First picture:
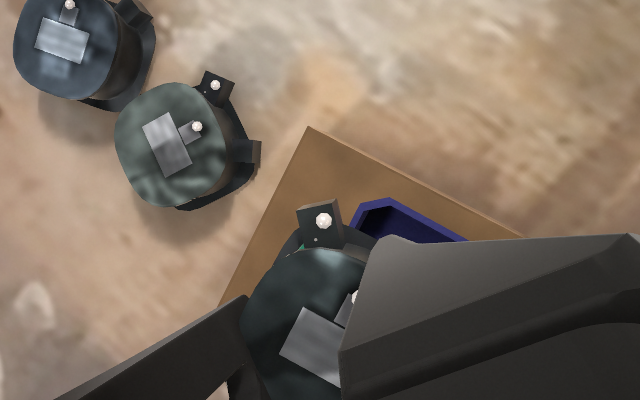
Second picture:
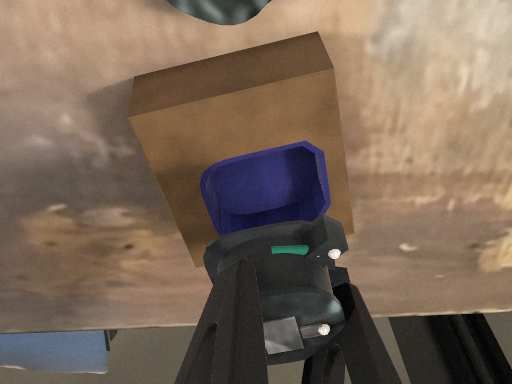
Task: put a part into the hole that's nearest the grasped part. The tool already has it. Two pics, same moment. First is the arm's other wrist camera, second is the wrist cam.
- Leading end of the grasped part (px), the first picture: [350, 308]
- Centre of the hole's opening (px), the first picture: [399, 294]
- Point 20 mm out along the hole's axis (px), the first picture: [392, 311]
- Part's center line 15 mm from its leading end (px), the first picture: [342, 333]
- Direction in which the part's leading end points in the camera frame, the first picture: [0.15, -0.11, 0.98]
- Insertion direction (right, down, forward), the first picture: [0.21, -0.04, 0.98]
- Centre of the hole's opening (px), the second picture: [268, 198]
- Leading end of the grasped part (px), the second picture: [277, 264]
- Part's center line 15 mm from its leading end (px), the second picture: [284, 312]
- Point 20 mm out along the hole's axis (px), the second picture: [275, 240]
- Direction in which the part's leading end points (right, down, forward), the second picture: [-0.09, -0.72, 0.69]
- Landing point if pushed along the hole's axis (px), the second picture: [263, 180]
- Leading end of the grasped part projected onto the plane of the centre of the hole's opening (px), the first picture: [372, 278]

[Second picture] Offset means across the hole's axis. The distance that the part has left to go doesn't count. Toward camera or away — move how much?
8.1 mm away from the camera.

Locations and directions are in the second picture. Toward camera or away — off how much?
8.1 mm toward the camera.

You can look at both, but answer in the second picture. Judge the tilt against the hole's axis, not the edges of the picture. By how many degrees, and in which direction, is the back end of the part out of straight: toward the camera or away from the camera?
5°, away from the camera

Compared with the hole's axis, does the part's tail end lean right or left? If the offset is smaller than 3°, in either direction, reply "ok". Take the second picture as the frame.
ok

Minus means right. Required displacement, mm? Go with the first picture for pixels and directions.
-7.1 mm

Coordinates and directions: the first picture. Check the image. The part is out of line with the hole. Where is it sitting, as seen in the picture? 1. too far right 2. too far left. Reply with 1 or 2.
2

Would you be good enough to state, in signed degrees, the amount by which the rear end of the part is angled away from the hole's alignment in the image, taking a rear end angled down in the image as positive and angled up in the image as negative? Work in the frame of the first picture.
+4°

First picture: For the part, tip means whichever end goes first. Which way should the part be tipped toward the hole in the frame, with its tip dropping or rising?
dropping
